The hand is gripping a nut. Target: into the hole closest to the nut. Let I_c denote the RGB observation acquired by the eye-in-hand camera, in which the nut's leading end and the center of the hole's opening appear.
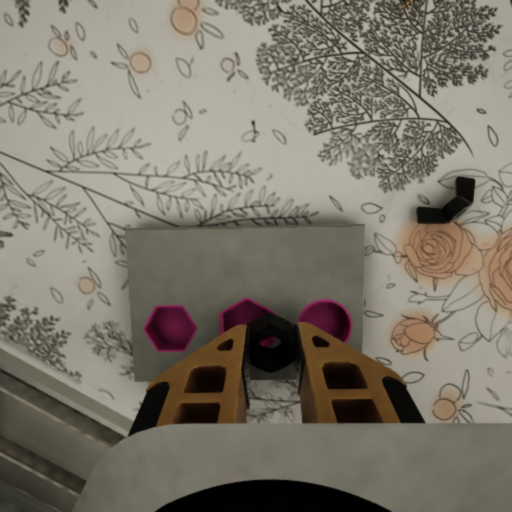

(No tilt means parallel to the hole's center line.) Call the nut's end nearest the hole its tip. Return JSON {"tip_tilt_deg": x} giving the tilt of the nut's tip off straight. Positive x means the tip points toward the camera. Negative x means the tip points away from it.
{"tip_tilt_deg": 11}
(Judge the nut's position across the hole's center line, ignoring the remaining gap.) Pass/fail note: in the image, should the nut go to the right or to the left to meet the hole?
To the left
